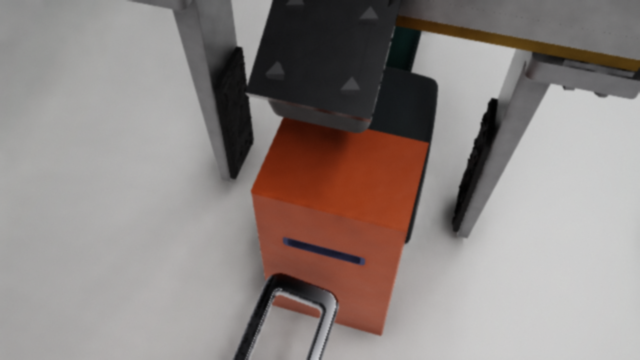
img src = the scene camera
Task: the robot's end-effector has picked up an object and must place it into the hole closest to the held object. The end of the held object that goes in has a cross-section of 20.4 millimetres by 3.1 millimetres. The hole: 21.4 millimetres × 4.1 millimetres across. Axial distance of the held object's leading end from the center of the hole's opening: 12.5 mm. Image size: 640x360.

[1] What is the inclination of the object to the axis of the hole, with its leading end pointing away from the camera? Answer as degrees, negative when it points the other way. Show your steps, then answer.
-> If it were straight, the object would be seen about 66° from end-on
It's seen about 62° from end-on
Its rear end leans 66 - 62 = 4° nearer to the camera, so its leading end points further from the camera
Answer: 4
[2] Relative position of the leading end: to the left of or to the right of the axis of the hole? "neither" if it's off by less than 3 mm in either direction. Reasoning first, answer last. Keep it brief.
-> Leading end at (306, 283), hole at (323, 251)
Gap along the axis ≈ 12.5 mm
Pushed straight in, it lands at (319, 244)
Its miss has a component of 6.0 px to the left
Scale that way ≈ 3.57 px/mm
Offset = 6.0 / 3.57 = 1.7 mm
Answer: neither
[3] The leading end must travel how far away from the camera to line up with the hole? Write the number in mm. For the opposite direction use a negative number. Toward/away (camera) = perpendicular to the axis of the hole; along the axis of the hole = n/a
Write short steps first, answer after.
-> Leading end at (306, 283), hole at (323, 251)
Gap along the axis ≈ 12.5 mm
Pushed straight in, it lands at (319, 244)
Its miss has a component of 5.7 px nearer to the camera
Scale that way ≈ 1.67 px/mm
Offset = 5.7 / 1.67 = 3.4 mm
Answer: 3.4
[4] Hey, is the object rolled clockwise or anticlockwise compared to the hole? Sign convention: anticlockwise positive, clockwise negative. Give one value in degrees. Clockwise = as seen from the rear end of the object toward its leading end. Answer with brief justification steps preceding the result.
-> Across its leading end, its midline runs from (274, 271) to (338, 295)
Matched to the hole, that would run from (274, 274) to (339, 293)
So it's rolled about 9° clockwise
Answer: -9
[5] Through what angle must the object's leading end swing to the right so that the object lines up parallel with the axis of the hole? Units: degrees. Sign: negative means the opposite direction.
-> -2
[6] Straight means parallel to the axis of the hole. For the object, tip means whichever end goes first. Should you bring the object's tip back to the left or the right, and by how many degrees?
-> The left, 2°
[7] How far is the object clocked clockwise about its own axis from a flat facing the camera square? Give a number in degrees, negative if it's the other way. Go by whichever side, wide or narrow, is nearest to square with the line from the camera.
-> 0
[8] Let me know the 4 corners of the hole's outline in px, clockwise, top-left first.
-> (287, 238), (360, 257), (359, 264), (287, 245)
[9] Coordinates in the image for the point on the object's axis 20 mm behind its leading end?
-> (280, 351)
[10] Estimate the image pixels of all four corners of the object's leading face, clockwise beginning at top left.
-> (274, 268), (339, 293), (337, 298), (273, 273)
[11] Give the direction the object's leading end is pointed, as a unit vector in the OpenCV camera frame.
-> [0.30, -0.73, 0.61]
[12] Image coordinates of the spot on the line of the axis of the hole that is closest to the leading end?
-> (310, 290)
